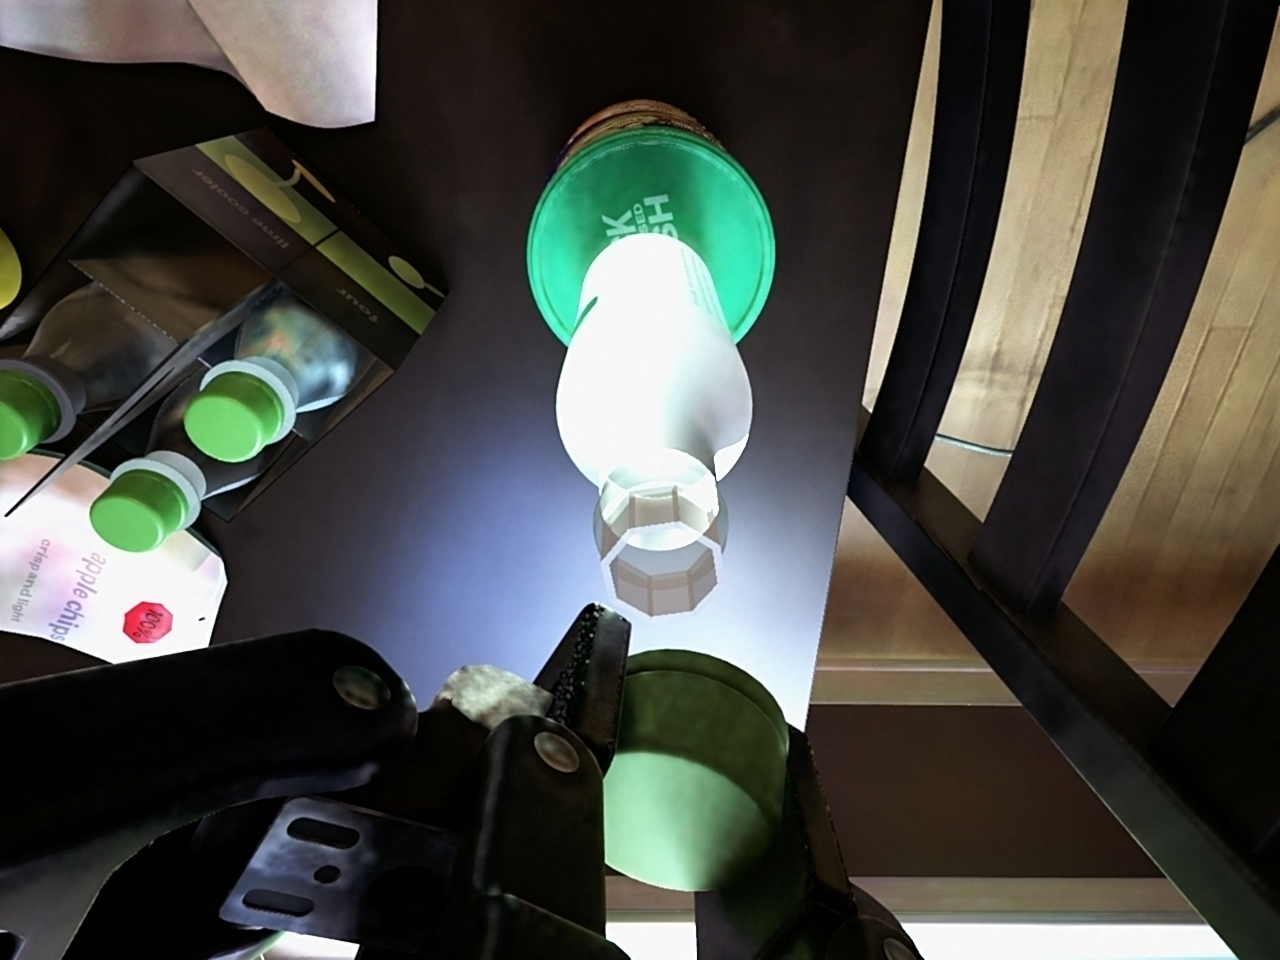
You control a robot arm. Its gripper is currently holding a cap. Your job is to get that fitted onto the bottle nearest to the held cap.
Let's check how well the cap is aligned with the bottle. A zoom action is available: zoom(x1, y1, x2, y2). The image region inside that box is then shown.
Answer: zoom(480, 450, 930, 900)
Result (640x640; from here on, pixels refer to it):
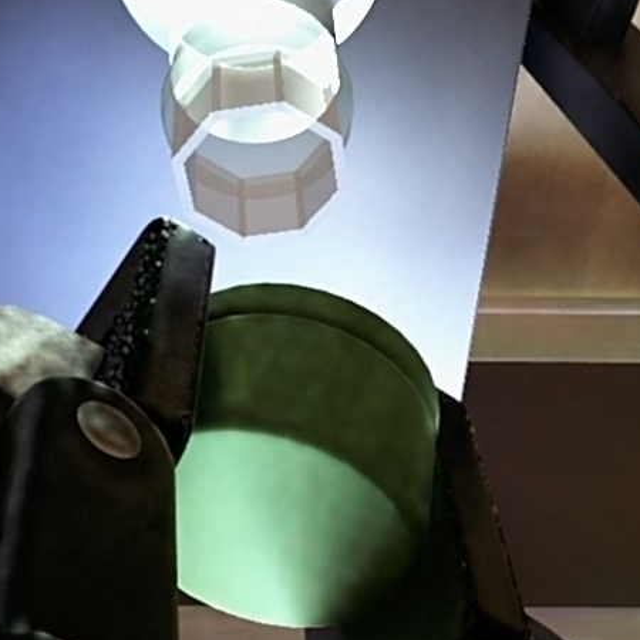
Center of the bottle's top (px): [261, 177]
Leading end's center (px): [295, 389]
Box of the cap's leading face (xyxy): [158, 281, 439, 486]
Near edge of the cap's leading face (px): [288, 281]
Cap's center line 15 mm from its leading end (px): [264, 522]
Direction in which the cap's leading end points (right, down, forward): [0.22, -0.50, 0.84]
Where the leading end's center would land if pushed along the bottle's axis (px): [278, 179]
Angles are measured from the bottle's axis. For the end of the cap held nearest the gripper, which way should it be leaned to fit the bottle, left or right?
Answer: right
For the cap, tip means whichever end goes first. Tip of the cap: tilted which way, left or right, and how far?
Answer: 13° to the right
